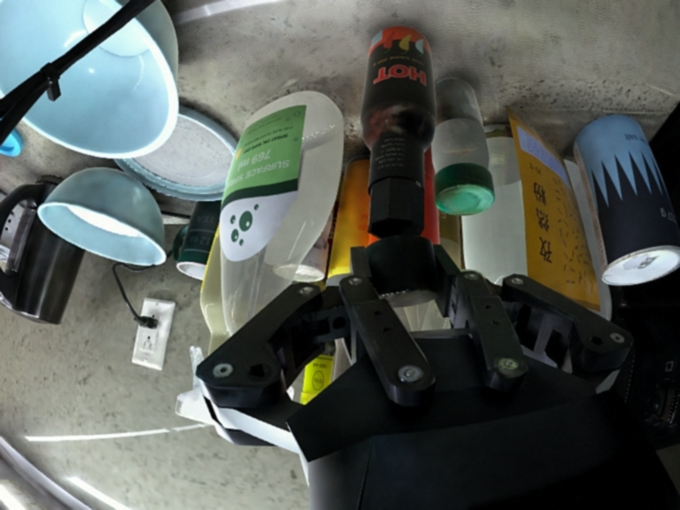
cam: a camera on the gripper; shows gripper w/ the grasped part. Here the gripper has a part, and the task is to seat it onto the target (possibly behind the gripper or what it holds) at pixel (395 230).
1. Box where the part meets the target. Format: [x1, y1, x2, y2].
[350, 190, 480, 320]
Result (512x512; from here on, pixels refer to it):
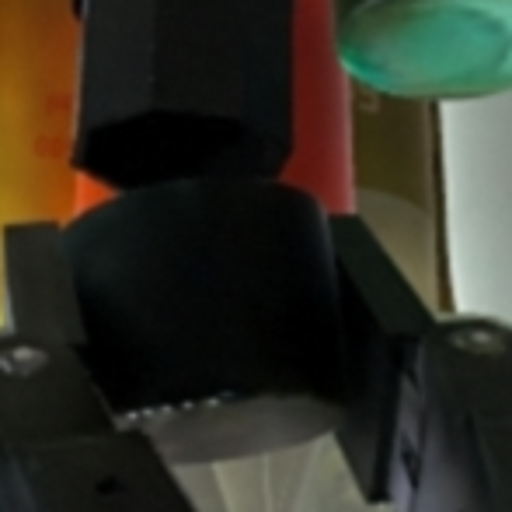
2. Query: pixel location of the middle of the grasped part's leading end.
[190, 233]
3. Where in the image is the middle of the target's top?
[179, 158]
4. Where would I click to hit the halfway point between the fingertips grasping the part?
[178, 282]
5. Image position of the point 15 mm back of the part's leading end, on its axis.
[204, 350]
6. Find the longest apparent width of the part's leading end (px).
273 px
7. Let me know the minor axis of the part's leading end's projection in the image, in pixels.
102 px
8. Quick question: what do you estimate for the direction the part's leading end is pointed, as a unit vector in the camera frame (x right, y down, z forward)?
[-0.05, -0.93, 0.36]
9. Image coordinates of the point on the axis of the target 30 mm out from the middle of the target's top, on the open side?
[168, 389]
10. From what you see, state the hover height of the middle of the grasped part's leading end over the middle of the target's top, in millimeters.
9.6 mm
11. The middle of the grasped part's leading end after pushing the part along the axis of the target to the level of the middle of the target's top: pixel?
[193, 163]
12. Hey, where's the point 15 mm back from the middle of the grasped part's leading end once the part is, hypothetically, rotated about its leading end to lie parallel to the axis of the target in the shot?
[185, 349]
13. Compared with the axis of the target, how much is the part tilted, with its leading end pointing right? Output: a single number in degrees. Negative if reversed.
-8.7
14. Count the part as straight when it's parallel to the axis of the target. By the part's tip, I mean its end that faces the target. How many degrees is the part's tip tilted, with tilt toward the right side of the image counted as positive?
-8.7°
